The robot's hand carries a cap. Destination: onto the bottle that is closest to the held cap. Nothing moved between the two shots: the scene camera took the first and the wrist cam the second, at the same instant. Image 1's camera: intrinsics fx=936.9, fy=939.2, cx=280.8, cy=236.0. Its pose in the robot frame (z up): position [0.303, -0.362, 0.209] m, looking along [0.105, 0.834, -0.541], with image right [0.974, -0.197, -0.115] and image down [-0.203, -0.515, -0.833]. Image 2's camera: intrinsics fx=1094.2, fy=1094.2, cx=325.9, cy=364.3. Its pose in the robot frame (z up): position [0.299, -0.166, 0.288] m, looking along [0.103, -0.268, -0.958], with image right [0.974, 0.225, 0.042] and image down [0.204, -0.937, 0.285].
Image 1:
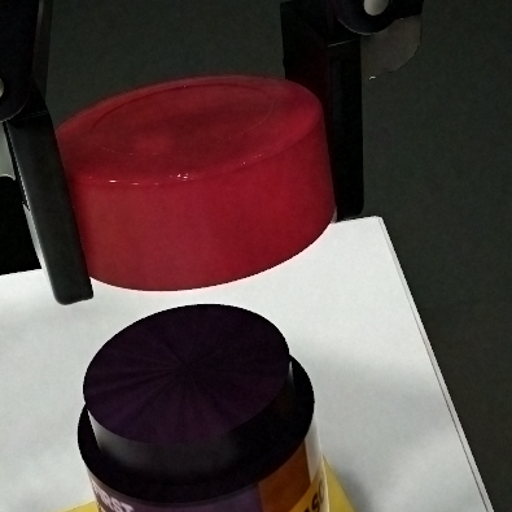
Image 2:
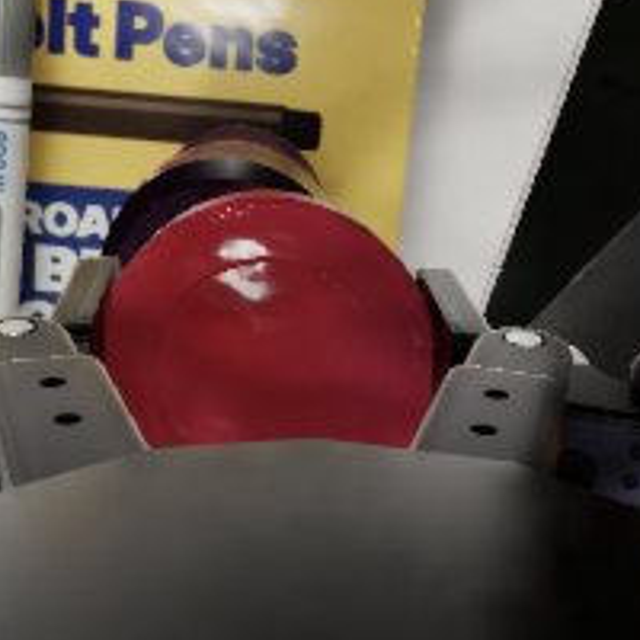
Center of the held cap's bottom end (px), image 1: [202, 221]
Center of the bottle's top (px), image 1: [186, 367]
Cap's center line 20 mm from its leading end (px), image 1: [182, 120]
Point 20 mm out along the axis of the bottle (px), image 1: [168, 287]
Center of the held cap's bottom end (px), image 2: [266, 346]
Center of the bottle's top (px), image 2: [221, 297]
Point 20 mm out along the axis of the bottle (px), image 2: [215, 324]
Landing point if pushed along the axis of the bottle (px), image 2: [268, 300]
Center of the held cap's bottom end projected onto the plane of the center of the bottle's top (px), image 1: [227, 354]
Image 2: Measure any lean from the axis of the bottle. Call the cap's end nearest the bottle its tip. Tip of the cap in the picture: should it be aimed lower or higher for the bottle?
higher
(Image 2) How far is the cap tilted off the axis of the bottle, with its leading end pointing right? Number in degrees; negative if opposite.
-0.9
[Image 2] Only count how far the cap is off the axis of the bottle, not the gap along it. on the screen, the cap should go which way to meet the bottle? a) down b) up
b
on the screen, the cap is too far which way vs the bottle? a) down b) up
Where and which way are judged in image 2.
a
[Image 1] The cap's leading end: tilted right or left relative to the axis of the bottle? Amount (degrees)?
Right, 0.3°
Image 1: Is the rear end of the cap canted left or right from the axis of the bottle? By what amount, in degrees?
Left, 0.3°
